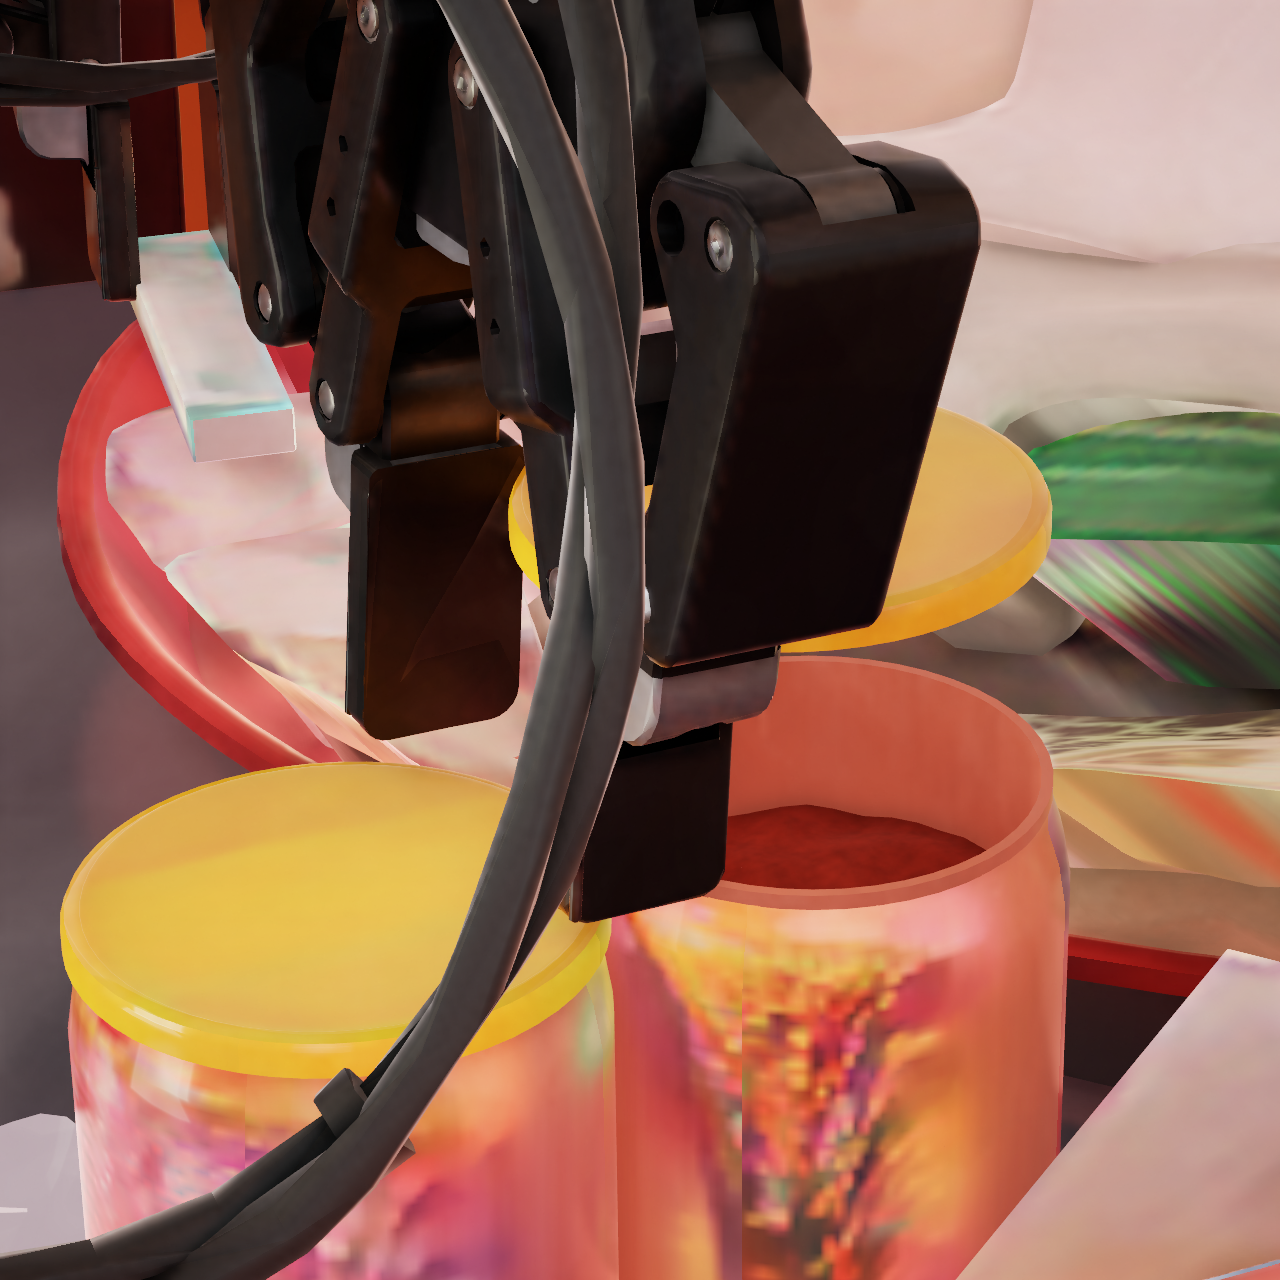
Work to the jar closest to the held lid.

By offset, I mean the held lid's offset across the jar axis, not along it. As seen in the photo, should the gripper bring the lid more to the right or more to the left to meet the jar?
It should bring it more to the right.
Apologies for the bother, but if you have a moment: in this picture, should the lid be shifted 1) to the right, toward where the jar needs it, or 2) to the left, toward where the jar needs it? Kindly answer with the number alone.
1
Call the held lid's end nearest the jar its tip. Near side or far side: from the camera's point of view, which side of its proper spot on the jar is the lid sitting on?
Near side
